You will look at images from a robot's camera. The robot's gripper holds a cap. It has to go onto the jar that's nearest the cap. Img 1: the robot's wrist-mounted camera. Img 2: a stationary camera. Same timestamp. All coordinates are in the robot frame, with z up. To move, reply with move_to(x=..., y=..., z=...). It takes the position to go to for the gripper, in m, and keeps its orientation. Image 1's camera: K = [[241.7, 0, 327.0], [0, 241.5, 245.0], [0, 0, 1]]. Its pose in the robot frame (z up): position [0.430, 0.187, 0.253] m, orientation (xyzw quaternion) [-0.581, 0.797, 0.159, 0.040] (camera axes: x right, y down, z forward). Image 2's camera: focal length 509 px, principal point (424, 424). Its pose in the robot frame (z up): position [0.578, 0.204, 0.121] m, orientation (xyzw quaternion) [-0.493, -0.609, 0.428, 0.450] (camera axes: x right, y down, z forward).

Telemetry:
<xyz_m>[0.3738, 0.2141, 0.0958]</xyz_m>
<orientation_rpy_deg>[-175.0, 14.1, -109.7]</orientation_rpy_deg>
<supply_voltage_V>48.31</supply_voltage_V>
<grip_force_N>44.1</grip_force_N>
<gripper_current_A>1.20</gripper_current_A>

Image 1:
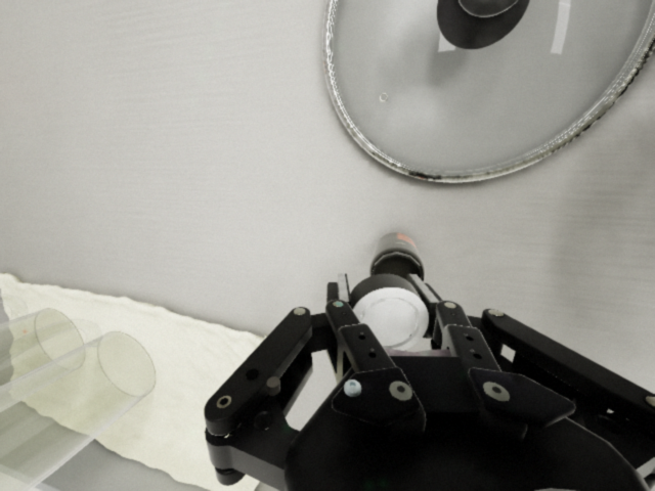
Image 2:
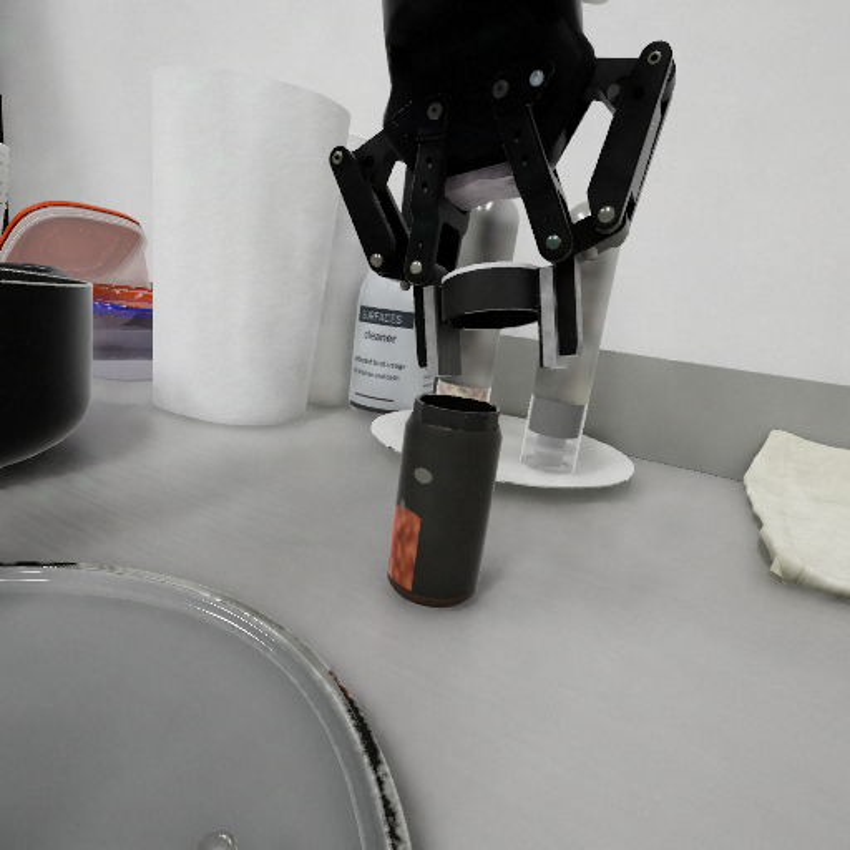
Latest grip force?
44.1 N

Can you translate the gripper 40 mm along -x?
move_to(x=0.3338, y=0.2141, z=0.0958)

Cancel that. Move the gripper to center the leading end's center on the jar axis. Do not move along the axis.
move_to(x=0.3756, y=0.2043, z=0.0958)
